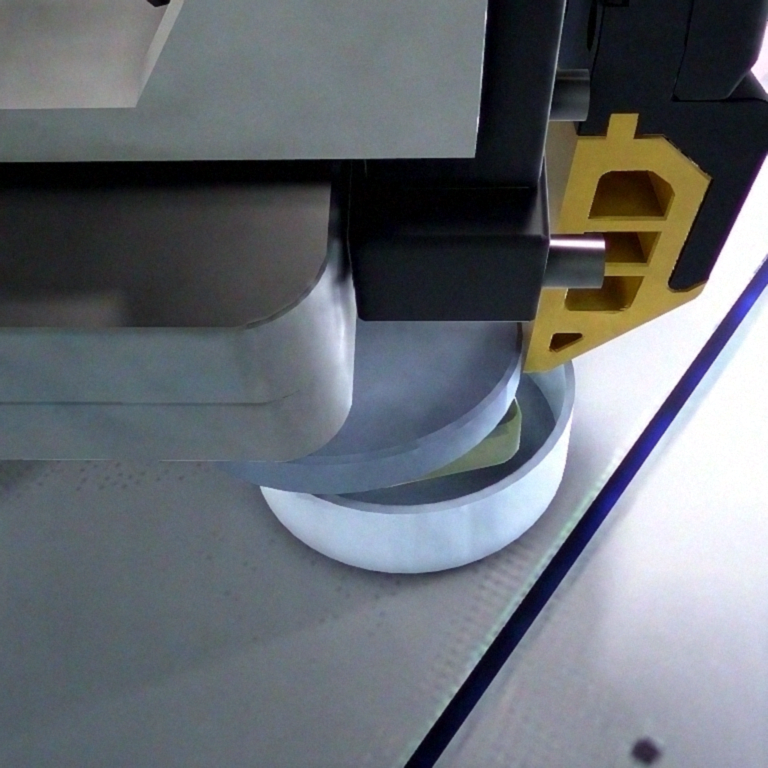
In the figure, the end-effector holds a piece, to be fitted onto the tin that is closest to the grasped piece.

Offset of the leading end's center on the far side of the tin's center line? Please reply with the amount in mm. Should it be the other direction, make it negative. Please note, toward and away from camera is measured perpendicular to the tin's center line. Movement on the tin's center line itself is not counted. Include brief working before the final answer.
Leading end at [340, 358], tin at [405, 375]
Gap along the axis ≈ 4.5 mm
Pushed straight on, it lands at [342, 374]
Its miss has a component of 6.8 px further from the camera
Scale that way ≈ 3.77 px/mm
Offset = 6.8 / 3.77 = 1.8 mm
So: 1.8
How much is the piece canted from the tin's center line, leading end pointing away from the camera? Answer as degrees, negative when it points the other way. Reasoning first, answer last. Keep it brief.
Leading end at [340, 358]
10 mm back along its center line: [336, 317]
If it were straight, that would be at [335, 320]
The difference has a component of 3.4 px further from the camera
At about 3.76 px/mm, that's 3.4 / 3.76 = 0.9 mm
Its tail end leans asin(0.9 / 10) = 5° that way, so its leading end points nearer to the camera
So: -5
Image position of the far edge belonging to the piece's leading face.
[335, 256]
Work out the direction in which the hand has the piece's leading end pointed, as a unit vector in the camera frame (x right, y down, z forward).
[0.05, 0.74, 0.67]
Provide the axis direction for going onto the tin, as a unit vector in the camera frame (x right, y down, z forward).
[0.05, 0.67, 0.74]
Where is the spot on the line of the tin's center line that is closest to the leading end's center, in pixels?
[404, 359]
